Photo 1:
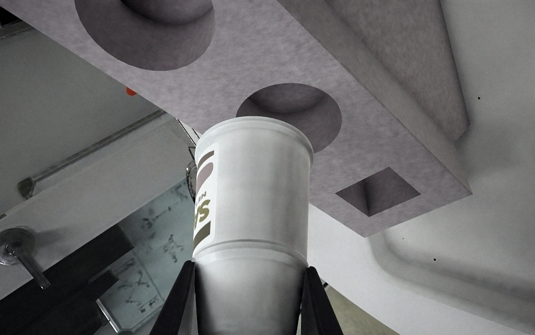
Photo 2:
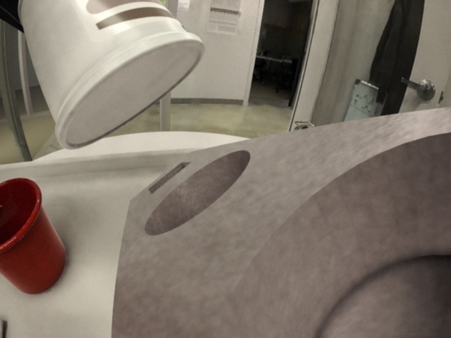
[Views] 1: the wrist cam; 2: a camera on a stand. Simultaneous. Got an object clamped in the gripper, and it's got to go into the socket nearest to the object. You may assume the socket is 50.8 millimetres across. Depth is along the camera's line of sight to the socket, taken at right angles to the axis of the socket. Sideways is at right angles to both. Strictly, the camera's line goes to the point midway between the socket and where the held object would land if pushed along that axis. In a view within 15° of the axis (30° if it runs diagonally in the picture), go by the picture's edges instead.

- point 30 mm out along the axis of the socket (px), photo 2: (147, 126)
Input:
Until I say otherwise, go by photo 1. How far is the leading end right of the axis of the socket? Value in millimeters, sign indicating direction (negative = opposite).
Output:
-14.6
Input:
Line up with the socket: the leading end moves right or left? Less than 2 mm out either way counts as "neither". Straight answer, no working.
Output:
right
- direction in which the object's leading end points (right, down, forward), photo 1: [0.00, -0.79, 0.61]
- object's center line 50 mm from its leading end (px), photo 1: (250, 280)
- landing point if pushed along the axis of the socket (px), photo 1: (256, 95)
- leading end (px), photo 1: (254, 156)
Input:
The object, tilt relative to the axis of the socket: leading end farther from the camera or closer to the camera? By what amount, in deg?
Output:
closer, 1 deg
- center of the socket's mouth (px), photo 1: (288, 124)
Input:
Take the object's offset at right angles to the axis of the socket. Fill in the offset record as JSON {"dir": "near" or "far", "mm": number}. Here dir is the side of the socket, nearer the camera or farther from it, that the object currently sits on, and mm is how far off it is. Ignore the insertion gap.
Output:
{"dir": "near", "mm": 18.3}
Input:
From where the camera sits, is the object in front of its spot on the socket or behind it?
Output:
in front
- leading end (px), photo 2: (135, 99)
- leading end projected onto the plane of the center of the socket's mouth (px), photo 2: (210, 201)
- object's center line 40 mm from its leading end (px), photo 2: (78, 7)
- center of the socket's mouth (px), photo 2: (194, 188)
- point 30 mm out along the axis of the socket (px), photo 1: (290, 174)
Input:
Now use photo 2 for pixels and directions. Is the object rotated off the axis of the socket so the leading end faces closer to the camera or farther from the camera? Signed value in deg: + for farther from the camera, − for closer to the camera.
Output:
-1
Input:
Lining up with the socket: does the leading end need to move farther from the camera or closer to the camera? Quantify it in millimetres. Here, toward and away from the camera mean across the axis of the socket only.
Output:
farther, 23.4 mm
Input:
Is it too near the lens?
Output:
Yes
